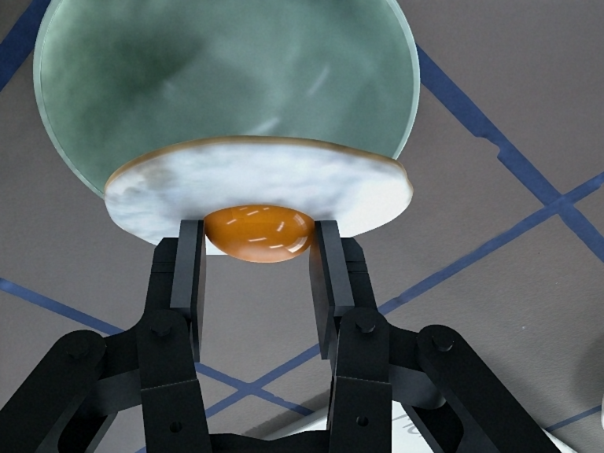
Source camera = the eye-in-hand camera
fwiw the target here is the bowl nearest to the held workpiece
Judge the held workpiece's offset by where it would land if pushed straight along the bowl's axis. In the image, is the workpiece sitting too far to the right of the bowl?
Yes
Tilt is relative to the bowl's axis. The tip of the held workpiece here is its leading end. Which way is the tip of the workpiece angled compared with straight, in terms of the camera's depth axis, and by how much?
Toward the camera, 27°
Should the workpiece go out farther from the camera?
No
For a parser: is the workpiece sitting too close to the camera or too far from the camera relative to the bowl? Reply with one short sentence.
It is too far from the camera.
